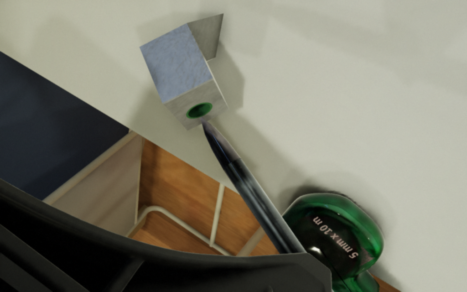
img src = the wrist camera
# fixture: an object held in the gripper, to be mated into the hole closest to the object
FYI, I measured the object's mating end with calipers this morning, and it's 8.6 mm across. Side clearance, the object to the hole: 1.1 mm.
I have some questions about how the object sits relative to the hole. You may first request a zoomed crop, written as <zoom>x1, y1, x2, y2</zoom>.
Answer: <zoom>140, 80, 260, 200</zoom>
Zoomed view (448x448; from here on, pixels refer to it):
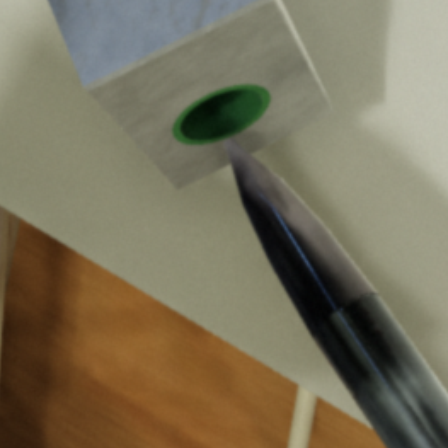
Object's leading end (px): [228, 141]
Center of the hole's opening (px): [221, 115]
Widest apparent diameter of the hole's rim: 88 px
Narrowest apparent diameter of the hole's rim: 40 px
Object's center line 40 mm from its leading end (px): [414, 414]
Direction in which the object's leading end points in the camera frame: [-0.54, -0.77, 0.34]
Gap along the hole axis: 5.4 mm
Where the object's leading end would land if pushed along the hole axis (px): [211, 104]
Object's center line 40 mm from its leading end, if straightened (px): [362, 444]

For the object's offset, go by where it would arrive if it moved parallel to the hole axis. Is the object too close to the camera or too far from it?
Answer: Too close

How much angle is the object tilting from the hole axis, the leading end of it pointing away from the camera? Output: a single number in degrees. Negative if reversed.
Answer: 1
